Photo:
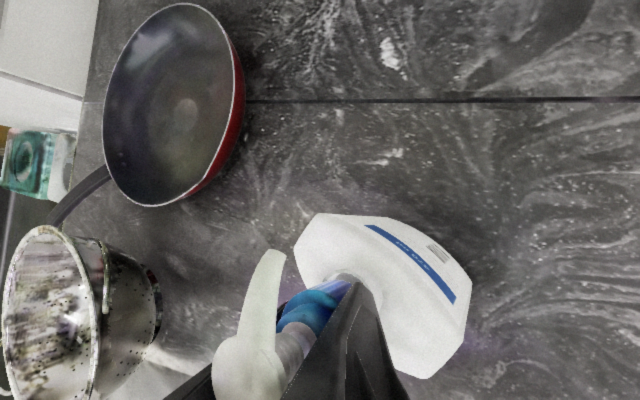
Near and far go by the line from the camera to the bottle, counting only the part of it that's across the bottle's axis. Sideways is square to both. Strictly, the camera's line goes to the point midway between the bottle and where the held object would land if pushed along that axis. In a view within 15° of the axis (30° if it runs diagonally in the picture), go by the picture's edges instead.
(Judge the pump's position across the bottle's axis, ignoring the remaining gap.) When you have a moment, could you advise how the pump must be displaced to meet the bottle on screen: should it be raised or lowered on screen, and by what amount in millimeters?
Raised, 4.5 mm
